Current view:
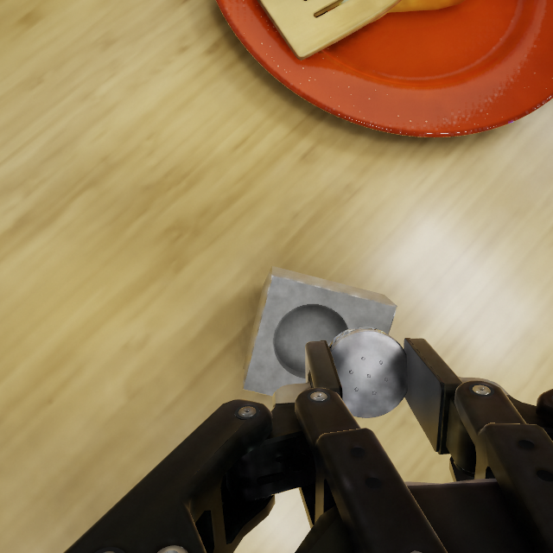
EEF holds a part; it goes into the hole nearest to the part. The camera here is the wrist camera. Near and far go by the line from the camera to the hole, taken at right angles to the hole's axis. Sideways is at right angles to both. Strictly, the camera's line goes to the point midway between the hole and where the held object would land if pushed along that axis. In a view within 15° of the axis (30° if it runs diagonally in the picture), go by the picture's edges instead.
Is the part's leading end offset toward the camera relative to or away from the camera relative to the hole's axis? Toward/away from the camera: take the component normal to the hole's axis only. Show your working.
Leading end at (362, 369), hole at (311, 342)
Gap along the axis ≈ 31.4 mm
Pushed straight in, it lands at (348, 342)
Its miss has a component of 14.2 px away from the camera
Scale that way ≈ 2.28 px/mm
Offset = 14.2 / 2.28 = 6.2 mm
Answer: away
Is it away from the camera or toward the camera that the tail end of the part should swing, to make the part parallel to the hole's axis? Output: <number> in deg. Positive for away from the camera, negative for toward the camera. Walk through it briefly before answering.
If it were straight, the part would be seen about 23° from end-on
It's seen about 16° from end-on
Its tail end leans 23 - 16 = 7° toward the camera, so its leading end points away from the camera
Answer: 7
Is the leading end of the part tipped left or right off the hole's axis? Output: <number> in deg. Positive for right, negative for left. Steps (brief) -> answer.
Leading end at (362, 369)
10 mm back along its center line: (368, 375)
If it were straight, that would be at (368, 379)
The difference has a component of 2.0 px right
At about 2.98 px/mm, that's 2.0 / 2.98 = 0.7 mm
Its tail end leans asin(0.7 / 10) = 4° that way, so its leading end points left
Answer: -4
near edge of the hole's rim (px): (297, 306)
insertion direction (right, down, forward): [-0.01, -0.17, 0.99]
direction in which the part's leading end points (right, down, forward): [-0.02, -0.02, 1.00]
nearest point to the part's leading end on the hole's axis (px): (319, 368)
